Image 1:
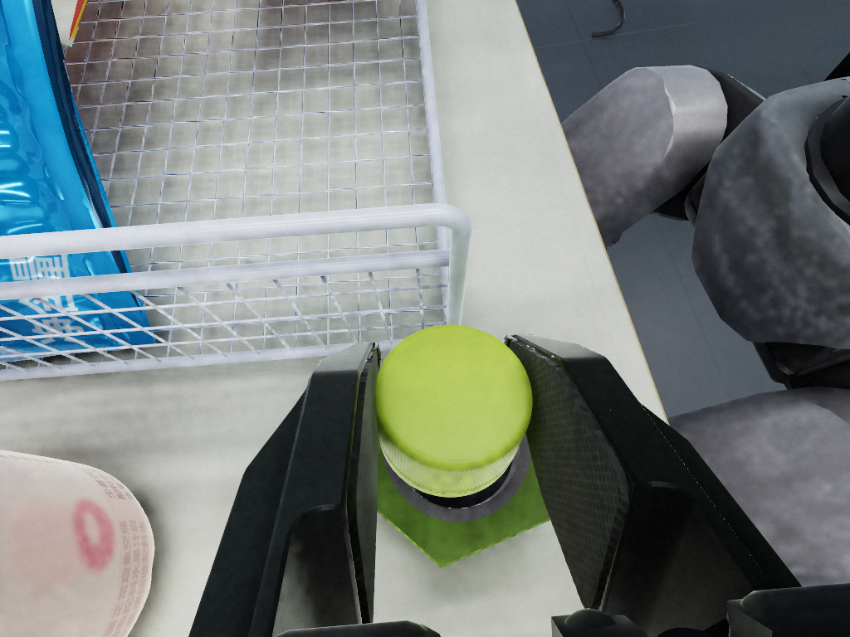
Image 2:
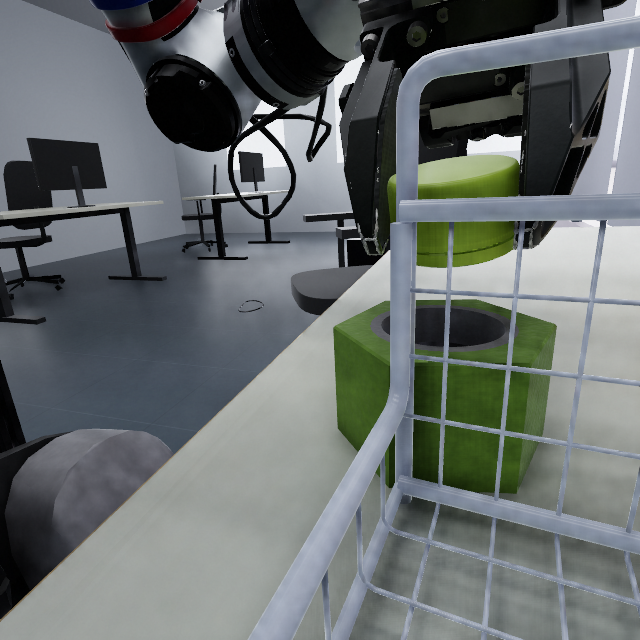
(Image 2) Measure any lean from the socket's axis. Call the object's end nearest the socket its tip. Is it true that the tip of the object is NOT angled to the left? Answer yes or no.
yes

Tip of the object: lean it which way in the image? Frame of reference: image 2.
Left

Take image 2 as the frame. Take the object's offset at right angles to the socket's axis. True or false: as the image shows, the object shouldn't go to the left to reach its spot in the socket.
False

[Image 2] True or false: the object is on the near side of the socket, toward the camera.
True

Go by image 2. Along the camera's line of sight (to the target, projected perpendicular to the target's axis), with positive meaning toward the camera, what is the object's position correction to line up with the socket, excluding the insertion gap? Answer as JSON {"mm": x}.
{"mm": -1.2}

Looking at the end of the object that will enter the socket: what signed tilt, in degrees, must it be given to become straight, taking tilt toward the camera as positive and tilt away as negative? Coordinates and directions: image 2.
12°

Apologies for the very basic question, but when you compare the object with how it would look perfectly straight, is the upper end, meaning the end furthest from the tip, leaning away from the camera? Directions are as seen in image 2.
No

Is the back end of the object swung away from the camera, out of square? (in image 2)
No
